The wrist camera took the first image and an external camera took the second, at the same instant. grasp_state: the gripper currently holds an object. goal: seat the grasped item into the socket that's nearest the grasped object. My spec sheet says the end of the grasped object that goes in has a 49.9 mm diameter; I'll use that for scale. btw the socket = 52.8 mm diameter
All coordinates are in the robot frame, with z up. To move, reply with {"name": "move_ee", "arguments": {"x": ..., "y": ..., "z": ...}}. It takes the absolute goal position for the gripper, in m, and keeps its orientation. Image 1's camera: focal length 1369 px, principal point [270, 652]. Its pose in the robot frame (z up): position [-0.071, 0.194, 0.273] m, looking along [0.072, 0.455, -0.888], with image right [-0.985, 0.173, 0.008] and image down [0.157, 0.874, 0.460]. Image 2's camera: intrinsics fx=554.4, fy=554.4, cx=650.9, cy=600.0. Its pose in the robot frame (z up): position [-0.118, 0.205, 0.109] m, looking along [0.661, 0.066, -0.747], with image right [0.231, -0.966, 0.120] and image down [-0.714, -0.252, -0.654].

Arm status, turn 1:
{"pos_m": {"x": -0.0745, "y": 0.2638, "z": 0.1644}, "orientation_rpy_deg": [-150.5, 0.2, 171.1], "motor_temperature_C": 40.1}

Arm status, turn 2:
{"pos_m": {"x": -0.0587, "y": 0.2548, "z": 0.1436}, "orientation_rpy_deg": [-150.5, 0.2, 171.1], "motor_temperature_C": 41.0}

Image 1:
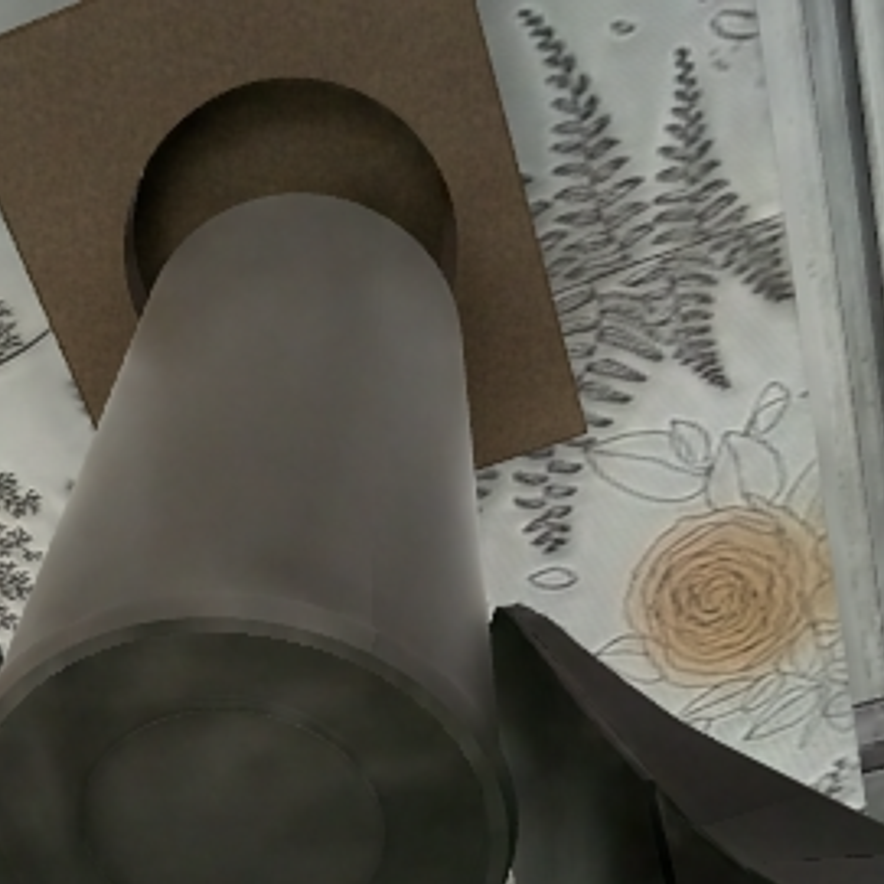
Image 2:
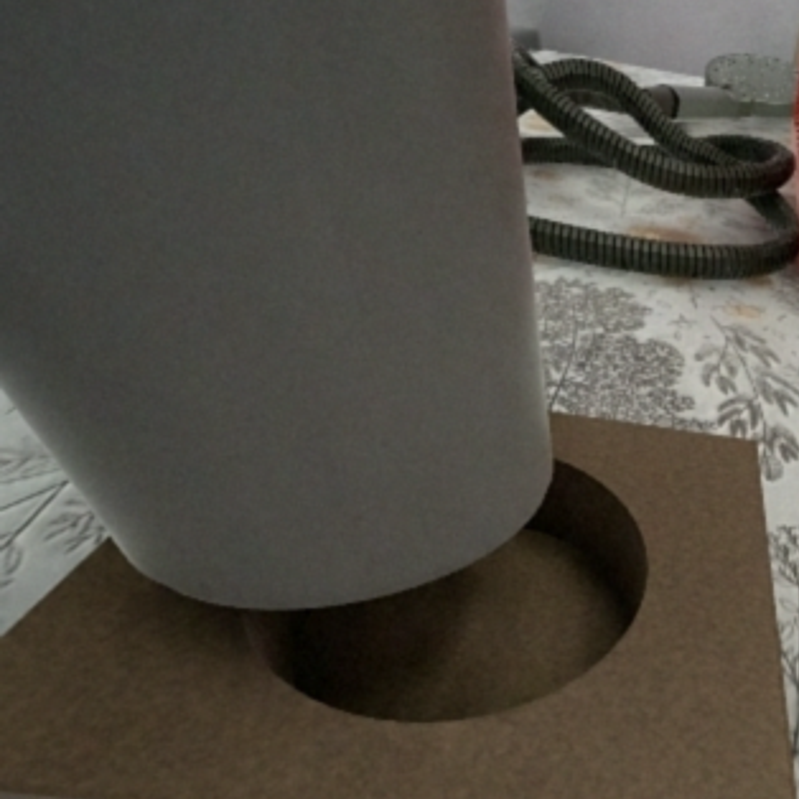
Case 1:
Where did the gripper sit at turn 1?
{"x": -0.0745, "y": 0.2638, "z": 0.1644}
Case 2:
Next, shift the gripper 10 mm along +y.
{"name": "move_ee", "arguments": {"x": -0.0587, "y": 0.2648, "z": 0.1436}}
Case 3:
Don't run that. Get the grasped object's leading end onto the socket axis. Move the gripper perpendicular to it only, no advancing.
{"name": "move_ee", "arguments": {"x": -0.0593, "y": 0.2419, "z": 0.1436}}
